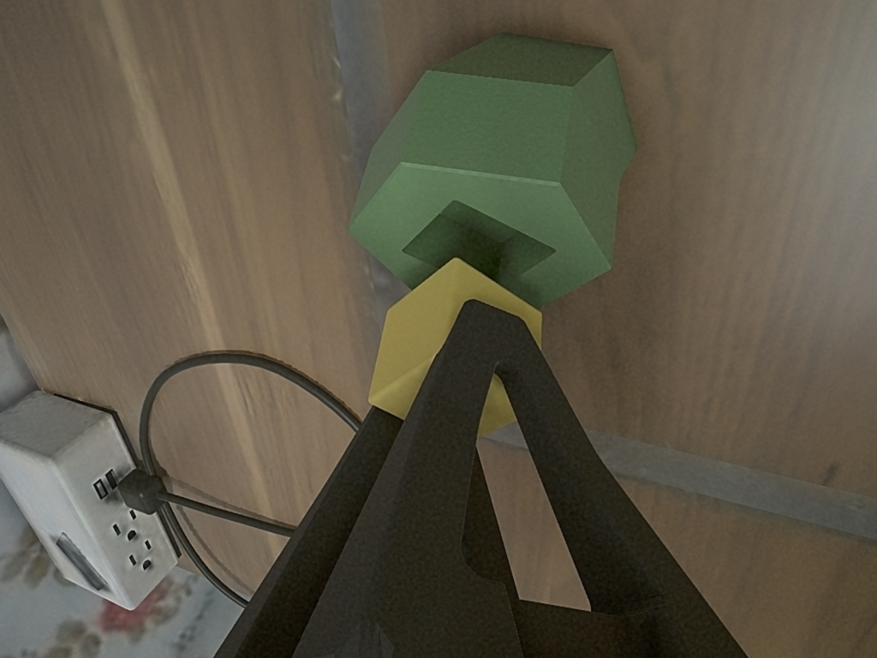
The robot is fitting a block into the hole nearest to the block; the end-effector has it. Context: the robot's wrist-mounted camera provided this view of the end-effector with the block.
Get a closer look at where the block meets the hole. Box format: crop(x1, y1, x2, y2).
crop(350, 130, 620, 400)
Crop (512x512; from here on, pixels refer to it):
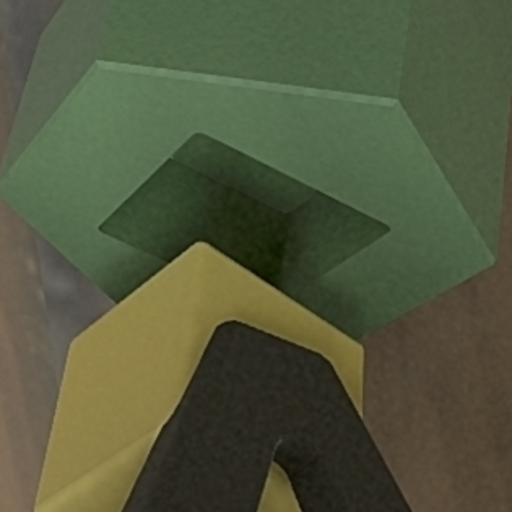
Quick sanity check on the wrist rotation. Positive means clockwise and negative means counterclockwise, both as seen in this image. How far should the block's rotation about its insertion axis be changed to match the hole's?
-8°
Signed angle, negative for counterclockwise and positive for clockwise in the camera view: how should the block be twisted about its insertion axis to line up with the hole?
-8°
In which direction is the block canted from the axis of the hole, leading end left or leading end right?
Left
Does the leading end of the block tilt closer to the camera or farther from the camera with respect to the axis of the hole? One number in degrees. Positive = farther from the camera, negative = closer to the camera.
12
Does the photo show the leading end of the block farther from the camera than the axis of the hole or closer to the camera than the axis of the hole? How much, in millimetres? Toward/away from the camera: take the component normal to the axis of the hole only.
Farther, 4.1 mm
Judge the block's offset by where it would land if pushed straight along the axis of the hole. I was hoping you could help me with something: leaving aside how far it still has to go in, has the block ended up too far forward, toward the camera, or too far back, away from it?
back
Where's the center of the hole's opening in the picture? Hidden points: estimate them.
(238, 229)
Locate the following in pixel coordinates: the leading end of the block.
(214, 342)
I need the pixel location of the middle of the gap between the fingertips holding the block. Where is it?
(202, 400)
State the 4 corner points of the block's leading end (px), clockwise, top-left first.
(68, 339), (200, 234), (367, 345), (226, 431)
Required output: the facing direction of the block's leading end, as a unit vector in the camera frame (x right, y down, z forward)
[0.12, -0.78, 0.61]
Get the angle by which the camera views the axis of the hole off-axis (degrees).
57°
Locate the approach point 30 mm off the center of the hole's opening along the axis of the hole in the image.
(195, 446)
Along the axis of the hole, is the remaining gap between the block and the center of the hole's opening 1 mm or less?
No
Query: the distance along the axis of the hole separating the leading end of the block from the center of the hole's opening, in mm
14.2 mm
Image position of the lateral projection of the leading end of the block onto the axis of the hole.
(219, 327)
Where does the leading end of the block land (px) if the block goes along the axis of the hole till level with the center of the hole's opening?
(234, 246)
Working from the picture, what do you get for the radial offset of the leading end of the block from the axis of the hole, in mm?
4.1 mm
